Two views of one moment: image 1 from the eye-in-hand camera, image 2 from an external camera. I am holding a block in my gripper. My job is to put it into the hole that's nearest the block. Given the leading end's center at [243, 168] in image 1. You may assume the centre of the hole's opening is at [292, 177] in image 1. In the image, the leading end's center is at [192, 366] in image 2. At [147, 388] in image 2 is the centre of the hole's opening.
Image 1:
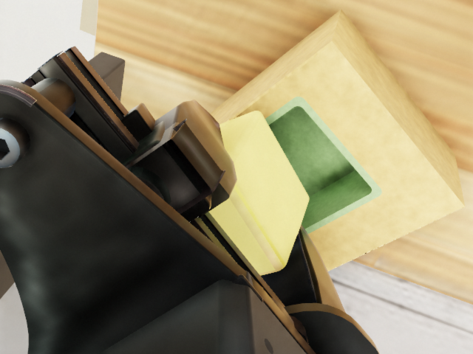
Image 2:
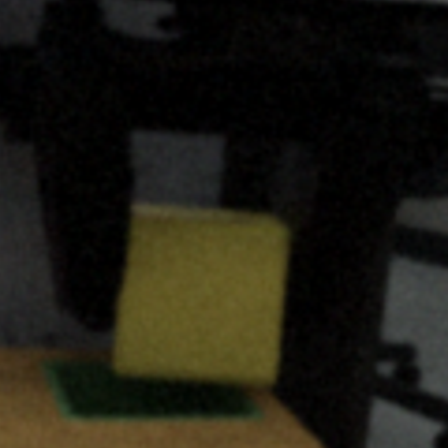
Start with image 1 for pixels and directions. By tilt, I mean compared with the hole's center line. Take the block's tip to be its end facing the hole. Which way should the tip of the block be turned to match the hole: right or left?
Left
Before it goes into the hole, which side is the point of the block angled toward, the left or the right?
It's angled toward the right.
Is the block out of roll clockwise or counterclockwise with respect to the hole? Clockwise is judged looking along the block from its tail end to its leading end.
Clockwise
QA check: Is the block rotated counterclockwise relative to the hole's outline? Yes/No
No
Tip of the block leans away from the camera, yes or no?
No
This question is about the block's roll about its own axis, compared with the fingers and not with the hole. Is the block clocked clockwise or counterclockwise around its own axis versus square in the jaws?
Clockwise
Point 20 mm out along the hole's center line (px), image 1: [279, 220]
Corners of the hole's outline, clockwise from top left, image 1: [214, 163], [298, 103], [374, 191], [286, 238]
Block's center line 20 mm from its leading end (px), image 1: [219, 212]
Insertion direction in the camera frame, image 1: [0.25, -0.53, 0.81]
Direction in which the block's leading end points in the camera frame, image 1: [0.31, -0.56, 0.77]
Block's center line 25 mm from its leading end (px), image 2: [202, 238]
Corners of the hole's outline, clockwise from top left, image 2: [50, 363], [210, 364], [255, 416], [73, 417]
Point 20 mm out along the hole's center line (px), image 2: [155, 283]
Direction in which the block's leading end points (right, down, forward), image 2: [-0.08, 0.98, 0.17]
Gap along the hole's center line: 1.5 mm
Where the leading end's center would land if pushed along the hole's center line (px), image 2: [192, 374]
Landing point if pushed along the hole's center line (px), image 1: [244, 165]
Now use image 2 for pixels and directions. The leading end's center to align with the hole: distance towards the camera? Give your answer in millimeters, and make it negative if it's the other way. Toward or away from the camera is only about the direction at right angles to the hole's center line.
11.2
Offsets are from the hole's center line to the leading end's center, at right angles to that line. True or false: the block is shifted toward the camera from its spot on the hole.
False
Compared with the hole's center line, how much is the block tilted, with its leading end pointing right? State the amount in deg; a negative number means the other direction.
0
